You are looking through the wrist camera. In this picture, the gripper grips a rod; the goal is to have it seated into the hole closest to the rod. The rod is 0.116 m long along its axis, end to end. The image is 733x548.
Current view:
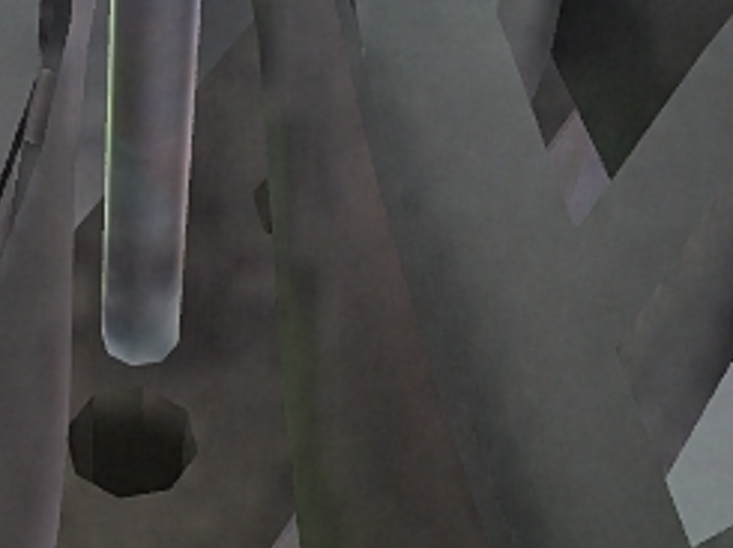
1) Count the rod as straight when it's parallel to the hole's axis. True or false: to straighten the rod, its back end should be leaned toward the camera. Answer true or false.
true
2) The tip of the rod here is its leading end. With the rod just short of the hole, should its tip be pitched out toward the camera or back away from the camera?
Back away from the camera
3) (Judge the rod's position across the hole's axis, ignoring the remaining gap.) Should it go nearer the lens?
Yes
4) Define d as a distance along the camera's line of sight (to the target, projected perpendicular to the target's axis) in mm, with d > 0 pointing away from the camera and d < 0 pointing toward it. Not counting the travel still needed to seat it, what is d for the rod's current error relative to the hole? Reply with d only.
6.8
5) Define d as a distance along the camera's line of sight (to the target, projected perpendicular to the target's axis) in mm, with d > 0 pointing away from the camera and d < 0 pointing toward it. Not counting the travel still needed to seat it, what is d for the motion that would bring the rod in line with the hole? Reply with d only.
-6.8
